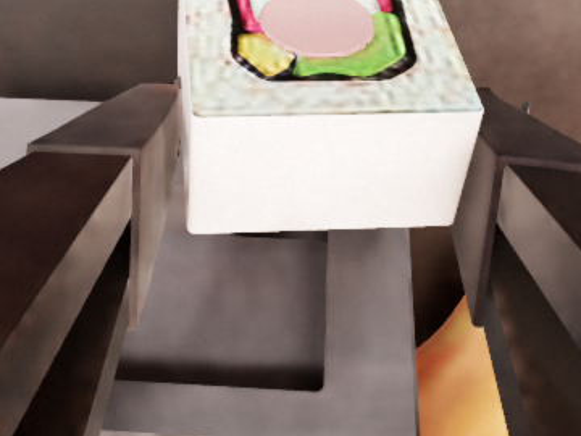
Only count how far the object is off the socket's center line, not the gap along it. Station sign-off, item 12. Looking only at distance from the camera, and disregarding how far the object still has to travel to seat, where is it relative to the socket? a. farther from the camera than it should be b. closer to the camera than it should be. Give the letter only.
a
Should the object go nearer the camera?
Yes
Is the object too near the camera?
No
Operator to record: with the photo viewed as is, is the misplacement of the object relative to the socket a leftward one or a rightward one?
Rightward
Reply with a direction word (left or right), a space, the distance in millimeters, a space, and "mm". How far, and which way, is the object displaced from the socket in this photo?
right 15.8 mm
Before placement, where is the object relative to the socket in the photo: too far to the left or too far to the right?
It's too far to the right.
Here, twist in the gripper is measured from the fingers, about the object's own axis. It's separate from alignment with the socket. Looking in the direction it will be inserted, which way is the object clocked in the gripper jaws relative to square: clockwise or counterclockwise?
Counterclockwise
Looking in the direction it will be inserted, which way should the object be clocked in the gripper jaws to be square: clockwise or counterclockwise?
Clockwise
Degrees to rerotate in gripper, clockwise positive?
+9°
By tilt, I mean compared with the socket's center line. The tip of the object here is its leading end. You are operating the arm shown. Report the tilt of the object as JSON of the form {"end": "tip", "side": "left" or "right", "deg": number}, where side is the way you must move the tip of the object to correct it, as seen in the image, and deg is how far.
{"end": "tip", "side": "right", "deg": 5}
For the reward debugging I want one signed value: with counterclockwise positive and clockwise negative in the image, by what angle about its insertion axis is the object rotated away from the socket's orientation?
10°
